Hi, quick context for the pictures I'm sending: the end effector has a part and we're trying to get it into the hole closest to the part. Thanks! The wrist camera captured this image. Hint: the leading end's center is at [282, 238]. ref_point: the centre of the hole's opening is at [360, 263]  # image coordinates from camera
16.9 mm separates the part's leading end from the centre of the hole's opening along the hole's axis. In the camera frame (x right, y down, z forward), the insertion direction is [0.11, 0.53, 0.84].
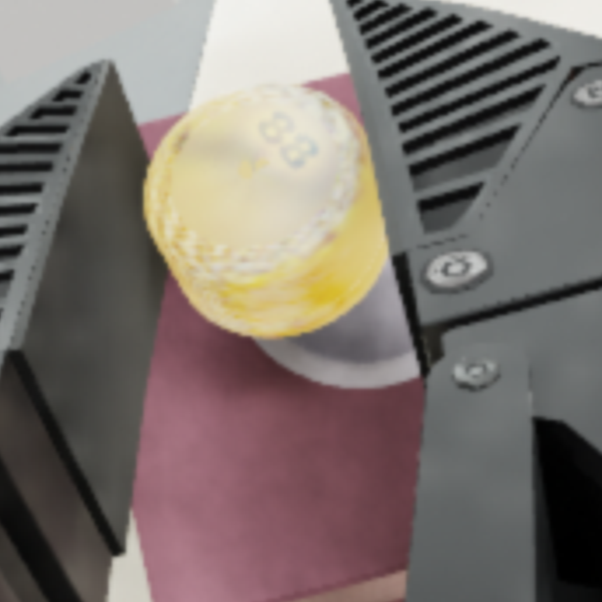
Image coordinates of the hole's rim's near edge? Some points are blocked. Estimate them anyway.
[366, 363]

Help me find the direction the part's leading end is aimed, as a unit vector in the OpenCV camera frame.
[0.27, 0.55, 0.79]

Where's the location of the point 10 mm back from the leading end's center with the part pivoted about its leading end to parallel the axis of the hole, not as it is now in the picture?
[277, 201]

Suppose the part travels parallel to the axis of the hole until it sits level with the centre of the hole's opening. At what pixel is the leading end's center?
[288, 290]

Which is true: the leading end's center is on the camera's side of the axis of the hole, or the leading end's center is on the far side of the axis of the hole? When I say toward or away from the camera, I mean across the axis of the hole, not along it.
camera's side

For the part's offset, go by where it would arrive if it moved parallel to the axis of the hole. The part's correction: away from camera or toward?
Away from the camera.

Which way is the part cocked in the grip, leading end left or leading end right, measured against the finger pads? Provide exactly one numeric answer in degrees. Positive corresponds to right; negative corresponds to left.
-1

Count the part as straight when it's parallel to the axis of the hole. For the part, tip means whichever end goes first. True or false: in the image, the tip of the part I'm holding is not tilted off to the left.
True

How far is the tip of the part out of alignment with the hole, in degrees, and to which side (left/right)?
9 degrees, right
